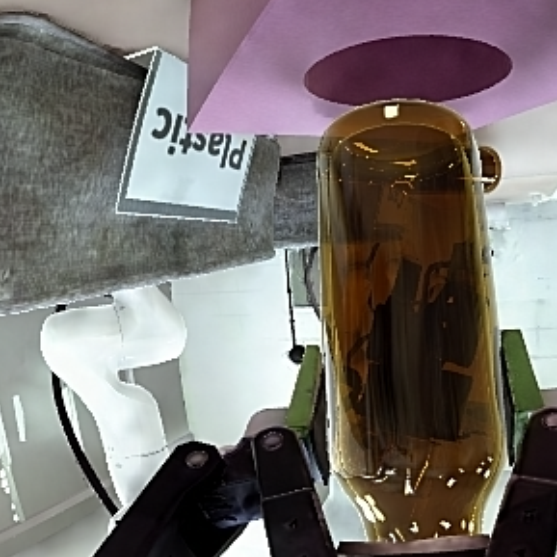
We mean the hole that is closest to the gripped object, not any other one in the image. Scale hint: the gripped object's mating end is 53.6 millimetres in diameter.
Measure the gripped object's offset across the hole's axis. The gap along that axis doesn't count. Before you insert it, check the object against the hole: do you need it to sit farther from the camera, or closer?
Closer
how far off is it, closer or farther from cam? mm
farther, 30.6 mm
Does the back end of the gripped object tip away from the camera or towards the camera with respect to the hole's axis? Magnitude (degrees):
Towards, 15°
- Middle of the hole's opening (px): (408, 77)
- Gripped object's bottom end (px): (396, 134)
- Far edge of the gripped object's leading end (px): (399, 164)
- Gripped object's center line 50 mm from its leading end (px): (407, 280)
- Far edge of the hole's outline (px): (409, 106)
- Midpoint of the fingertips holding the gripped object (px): (414, 358)
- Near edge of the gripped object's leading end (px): (391, 95)
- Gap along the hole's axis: 9.2 mm
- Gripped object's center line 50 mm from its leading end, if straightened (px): (408, 283)
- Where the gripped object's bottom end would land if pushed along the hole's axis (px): (394, 108)
